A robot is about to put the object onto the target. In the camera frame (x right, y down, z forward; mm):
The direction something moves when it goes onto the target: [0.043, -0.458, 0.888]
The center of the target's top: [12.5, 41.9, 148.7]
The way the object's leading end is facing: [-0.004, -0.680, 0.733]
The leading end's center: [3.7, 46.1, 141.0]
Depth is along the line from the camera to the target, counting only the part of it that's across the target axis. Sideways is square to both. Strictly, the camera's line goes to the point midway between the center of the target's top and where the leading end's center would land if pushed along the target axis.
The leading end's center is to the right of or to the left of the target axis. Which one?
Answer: left
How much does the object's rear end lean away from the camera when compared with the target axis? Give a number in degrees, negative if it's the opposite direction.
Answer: 15.7
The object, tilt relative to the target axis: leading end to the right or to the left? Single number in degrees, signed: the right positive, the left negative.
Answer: -2.1
